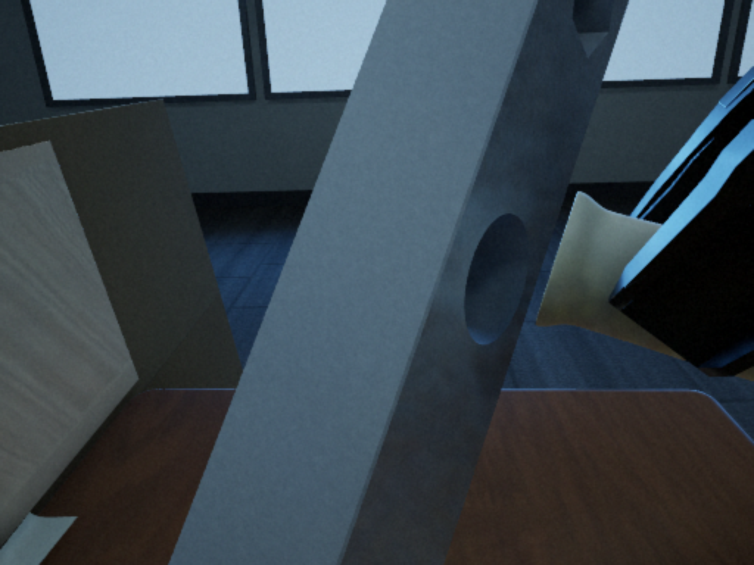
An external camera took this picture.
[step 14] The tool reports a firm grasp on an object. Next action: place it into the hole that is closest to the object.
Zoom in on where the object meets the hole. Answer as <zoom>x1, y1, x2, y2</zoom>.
<zoom>354, 10, 754, 410</zoom>
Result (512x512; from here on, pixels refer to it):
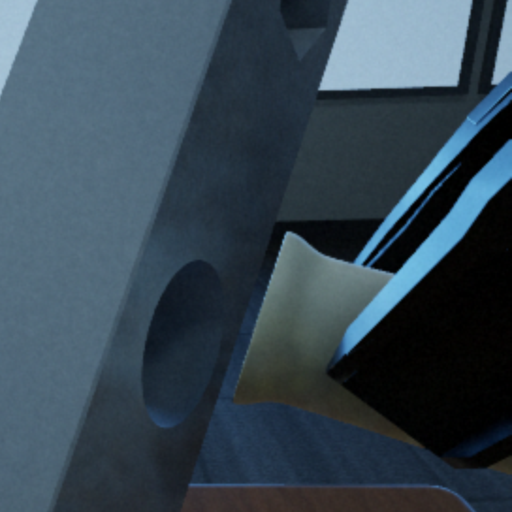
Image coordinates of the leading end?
(259, 318)
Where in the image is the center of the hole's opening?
(186, 345)
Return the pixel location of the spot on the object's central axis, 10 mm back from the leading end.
(320, 335)
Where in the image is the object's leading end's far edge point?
(259, 318)
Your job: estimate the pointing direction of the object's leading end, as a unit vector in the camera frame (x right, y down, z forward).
[-0.91, -0.30, 0.29]
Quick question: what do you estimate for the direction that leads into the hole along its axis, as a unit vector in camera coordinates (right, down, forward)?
[-0.78, -0.21, 0.60]
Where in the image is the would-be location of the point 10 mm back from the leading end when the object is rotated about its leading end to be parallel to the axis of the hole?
(319, 329)
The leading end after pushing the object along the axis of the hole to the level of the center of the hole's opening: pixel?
(189, 304)
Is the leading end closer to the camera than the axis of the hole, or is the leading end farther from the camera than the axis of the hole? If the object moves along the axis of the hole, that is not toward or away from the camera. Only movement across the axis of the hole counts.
closer
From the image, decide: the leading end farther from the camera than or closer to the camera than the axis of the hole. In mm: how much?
2.5 mm closer
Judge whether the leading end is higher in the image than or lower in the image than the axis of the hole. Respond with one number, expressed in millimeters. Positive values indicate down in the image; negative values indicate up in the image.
-7.2
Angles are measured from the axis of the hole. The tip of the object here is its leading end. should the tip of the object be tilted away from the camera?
yes
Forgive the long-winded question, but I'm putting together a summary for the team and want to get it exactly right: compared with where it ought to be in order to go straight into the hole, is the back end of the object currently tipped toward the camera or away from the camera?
Away
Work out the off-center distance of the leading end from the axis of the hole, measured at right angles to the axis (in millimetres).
7.6
